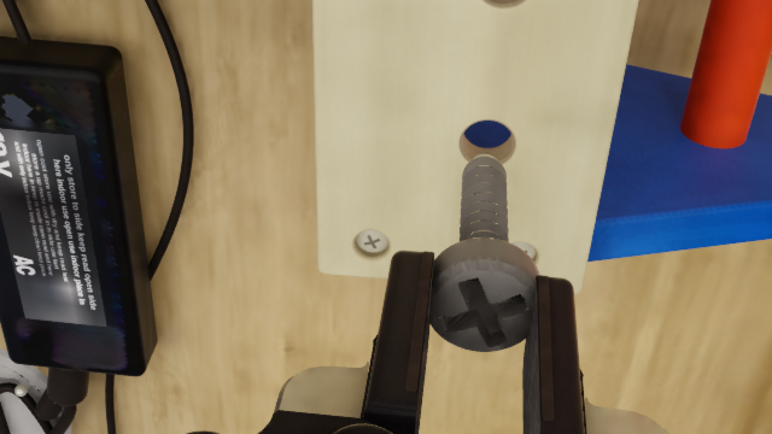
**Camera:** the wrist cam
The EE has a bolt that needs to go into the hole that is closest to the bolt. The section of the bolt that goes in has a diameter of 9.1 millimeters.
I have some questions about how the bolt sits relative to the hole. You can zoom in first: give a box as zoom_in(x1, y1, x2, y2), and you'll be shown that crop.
zoom_in(360, 10, 620, 270)
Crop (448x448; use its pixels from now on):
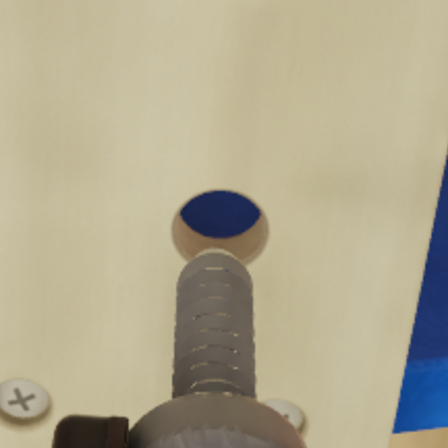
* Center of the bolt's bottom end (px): [214, 268]
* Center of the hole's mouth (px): [220, 231]
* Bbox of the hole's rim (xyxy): [174, 192, 265, 270]
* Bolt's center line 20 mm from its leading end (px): [214, 355]
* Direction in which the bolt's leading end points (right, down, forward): [0.09, -0.54, 0.84]
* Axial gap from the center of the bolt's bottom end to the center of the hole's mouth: 21 mm
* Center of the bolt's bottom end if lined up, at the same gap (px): [218, 316]
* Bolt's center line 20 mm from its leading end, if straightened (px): [213, 362]
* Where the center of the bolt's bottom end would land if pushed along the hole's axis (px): [216, 185]
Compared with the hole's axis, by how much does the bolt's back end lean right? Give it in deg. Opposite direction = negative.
0
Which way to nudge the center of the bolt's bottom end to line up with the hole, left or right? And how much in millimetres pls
Right, 1 mm
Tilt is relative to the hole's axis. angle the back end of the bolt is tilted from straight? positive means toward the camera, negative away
+3°
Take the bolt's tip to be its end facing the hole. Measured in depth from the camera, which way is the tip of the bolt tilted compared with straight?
Away from the camera
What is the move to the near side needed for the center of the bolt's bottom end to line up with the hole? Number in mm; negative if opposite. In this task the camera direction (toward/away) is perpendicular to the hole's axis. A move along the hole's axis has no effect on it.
-7
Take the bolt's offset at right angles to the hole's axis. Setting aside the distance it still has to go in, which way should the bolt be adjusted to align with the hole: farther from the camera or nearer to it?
Farther
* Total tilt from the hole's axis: 3 degrees
